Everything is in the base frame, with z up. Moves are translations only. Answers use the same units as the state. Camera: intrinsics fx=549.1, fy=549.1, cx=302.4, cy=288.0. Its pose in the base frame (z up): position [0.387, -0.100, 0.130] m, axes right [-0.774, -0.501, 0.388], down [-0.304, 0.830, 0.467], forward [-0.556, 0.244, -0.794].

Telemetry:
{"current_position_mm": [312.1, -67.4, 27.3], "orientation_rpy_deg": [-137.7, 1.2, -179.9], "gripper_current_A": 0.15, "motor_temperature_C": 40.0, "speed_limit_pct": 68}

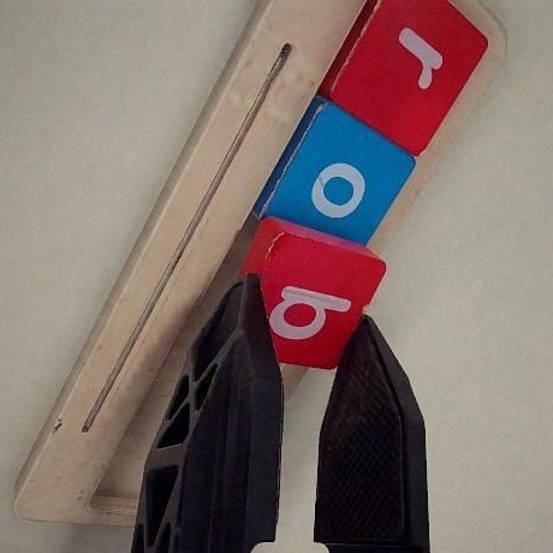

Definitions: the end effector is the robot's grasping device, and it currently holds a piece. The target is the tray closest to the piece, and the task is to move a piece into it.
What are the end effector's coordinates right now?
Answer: [312.1, -67.4, 27.3]
